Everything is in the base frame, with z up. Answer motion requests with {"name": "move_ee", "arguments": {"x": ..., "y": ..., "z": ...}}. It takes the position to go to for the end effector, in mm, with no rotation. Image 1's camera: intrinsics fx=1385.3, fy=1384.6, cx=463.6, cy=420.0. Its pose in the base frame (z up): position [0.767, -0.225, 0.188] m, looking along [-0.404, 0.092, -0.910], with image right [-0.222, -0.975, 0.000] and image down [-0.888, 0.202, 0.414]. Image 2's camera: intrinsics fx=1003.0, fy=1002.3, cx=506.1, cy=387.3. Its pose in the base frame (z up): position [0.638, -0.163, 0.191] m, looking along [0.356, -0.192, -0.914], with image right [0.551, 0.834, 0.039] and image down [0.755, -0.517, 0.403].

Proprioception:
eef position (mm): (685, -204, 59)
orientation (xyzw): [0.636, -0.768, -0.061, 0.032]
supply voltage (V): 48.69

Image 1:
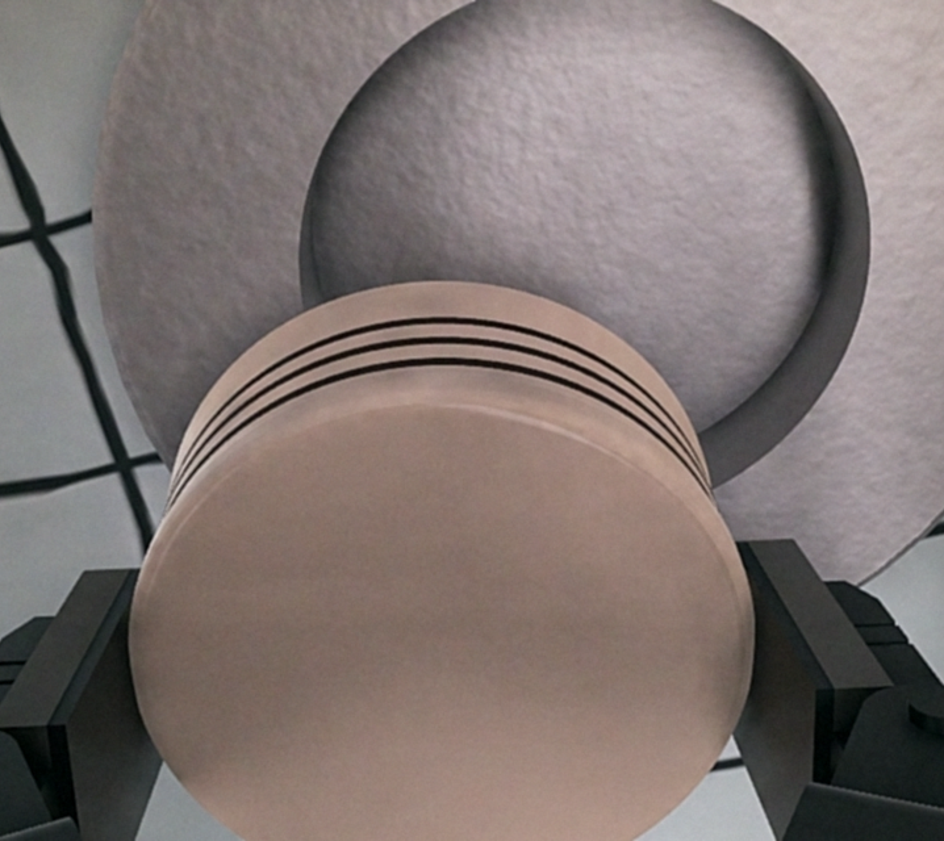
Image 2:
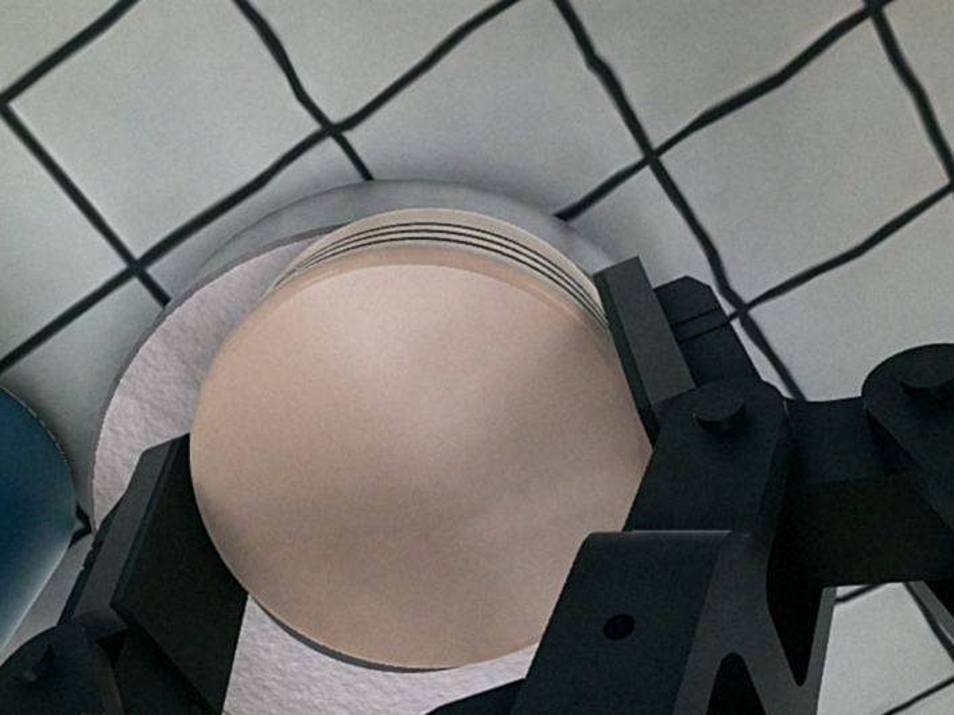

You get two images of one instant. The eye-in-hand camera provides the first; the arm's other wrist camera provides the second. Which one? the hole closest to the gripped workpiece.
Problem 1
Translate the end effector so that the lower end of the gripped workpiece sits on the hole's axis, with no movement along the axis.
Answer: {"name": "move_ee", "arguments": {"x": 708, "y": -226, "z": 59}}
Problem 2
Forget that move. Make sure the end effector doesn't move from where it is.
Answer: {"name": "move_ee", "arguments": {"x": 685, "y": -204, "z": 59}}
